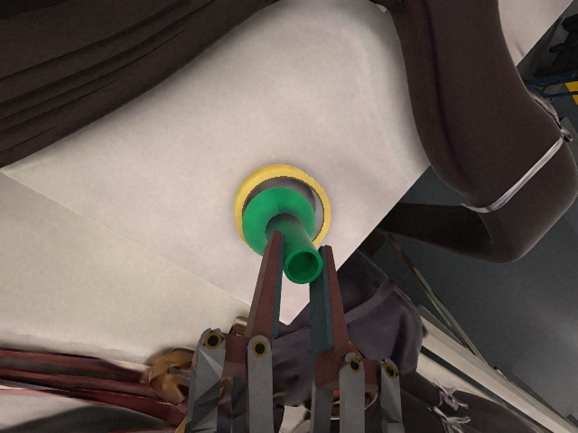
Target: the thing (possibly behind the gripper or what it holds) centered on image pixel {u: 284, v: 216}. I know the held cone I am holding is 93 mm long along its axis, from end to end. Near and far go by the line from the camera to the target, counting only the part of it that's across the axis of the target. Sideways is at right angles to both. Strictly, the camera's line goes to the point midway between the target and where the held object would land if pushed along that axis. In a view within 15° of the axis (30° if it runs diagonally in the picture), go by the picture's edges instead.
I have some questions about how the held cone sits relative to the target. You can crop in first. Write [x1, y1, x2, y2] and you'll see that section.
[200, 160, 360, 320]
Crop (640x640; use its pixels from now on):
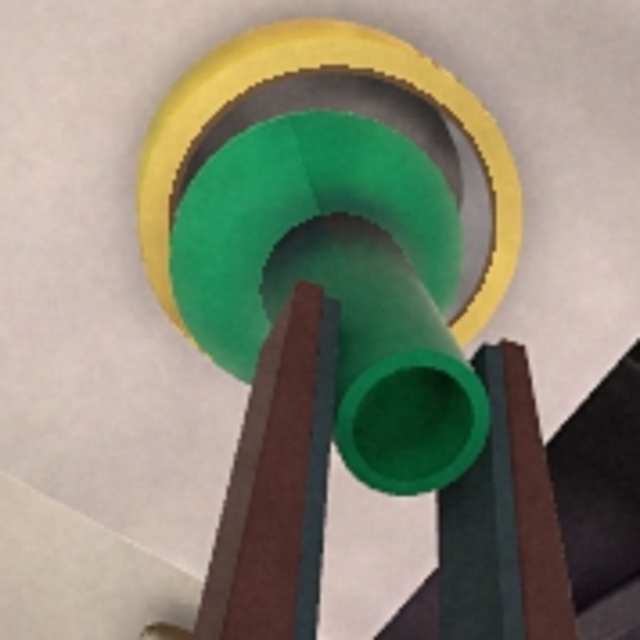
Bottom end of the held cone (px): (318, 256)
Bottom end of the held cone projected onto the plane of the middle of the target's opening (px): (313, 243)
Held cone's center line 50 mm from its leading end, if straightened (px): (353, 346)
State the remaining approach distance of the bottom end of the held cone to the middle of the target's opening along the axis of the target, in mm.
Hard to tell from this far: probably 3 to 27 mm. A closer look would settle it.
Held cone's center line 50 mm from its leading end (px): (357, 331)
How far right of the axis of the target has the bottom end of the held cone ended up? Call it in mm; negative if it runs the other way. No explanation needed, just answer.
-7.3
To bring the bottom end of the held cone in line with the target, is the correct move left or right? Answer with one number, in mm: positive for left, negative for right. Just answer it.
-7.3
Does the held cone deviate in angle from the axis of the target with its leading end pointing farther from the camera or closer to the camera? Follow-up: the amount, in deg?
Farther, 3 degrees
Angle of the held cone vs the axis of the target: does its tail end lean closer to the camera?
Yes
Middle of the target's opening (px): (338, 227)
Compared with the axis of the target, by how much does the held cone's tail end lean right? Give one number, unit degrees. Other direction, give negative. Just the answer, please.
2
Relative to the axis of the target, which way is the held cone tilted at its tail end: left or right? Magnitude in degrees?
Right, 2 degrees
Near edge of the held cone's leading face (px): (259, 122)
